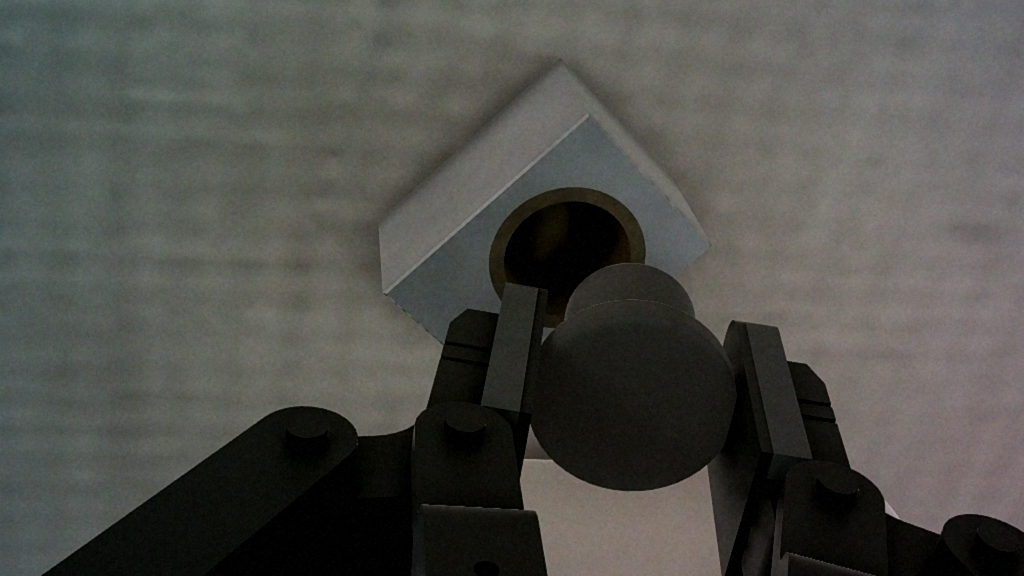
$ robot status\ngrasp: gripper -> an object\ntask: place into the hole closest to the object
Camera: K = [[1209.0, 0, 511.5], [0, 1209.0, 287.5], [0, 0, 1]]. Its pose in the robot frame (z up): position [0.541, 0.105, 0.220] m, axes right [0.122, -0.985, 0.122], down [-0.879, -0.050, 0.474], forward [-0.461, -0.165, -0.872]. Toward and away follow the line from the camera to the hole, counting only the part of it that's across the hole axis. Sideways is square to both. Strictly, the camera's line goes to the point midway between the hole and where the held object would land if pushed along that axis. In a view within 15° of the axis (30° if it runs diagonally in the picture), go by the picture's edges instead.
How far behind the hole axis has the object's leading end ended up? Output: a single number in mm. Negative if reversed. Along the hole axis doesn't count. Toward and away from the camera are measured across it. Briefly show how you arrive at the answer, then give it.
Leading end at (629, 317), hole at (567, 260)
Gap along the axis ≈ 20.8 mm
Pushed straight in, it lands at (605, 260)
Its miss has a component of 13.8 px away from the viewer
Scale that way ≈ 4.88 px/mm
Offset = 13.8 / 4.88 = 2.8 mm
Answer: 2.8

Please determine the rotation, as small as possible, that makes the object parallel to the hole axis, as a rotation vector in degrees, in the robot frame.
[12, 0, 0]

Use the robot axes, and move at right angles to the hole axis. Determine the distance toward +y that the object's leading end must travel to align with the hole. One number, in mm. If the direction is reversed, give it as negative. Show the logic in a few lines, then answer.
Move to the right ≈ -6.3 mm, along [0.46, -0.89, 0.00]
Move away from the viewer ≈ -2.8 mm, along [-0.89, -0.46, 0.00]
y: -6.3 × -0.89 + -2.8 × -0.46 = 6.9 mm
Answer: 6.9

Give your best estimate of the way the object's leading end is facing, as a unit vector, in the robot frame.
[0.00, -0.20, -0.98]

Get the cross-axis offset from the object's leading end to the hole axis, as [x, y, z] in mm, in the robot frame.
[-0.4, 6.9, 0.0]

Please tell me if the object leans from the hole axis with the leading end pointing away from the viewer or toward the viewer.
Away

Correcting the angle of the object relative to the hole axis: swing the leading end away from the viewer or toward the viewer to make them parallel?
Toward
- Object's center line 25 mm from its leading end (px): (631, 399)
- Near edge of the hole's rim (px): (546, 206)
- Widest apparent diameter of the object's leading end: 130 px
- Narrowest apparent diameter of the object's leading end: 113 px
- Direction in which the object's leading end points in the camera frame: [0.08, -0.45, 0.89]
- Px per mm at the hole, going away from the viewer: 4.9
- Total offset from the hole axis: 6.9 mm
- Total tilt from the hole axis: 12°
